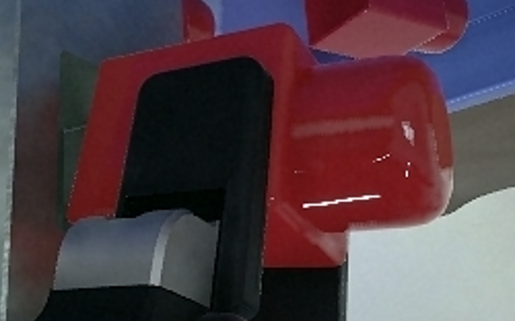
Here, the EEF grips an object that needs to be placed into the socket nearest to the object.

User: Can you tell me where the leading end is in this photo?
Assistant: [136, 168]
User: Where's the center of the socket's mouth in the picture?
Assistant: [119, 156]
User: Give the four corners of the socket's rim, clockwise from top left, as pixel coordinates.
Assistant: [60, 47], [166, 101], [170, 250], [55, 230]
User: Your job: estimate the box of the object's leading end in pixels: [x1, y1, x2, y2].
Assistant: [64, 57, 190, 270]
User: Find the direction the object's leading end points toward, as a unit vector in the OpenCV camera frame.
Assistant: [-0.87, 0.10, 0.48]
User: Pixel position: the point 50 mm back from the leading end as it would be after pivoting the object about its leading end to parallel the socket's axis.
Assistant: [393, 112]
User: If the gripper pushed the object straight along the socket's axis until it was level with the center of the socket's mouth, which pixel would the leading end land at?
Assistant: [122, 172]
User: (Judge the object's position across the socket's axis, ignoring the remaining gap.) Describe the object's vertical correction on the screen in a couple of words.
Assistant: Move it up
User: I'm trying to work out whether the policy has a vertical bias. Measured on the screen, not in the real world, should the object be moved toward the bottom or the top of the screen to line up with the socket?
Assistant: Top
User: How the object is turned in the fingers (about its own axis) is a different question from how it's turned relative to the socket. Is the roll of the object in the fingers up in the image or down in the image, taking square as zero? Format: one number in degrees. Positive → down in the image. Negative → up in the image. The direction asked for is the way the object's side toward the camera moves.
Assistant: 0.3
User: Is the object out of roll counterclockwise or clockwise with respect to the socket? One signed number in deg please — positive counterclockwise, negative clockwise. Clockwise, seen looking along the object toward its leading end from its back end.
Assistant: -10.4
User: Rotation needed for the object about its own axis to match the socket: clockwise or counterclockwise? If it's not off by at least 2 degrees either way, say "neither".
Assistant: counterclockwise
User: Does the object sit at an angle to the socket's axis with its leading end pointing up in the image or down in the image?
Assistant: up
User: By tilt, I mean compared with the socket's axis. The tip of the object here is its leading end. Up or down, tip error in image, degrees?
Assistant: Up 5.2°
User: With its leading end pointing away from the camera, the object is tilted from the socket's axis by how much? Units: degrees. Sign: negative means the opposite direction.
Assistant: 1.2
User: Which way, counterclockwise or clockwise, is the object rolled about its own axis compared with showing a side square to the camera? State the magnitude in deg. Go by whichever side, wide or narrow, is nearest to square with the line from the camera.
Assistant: clockwise, 26.2 degrees
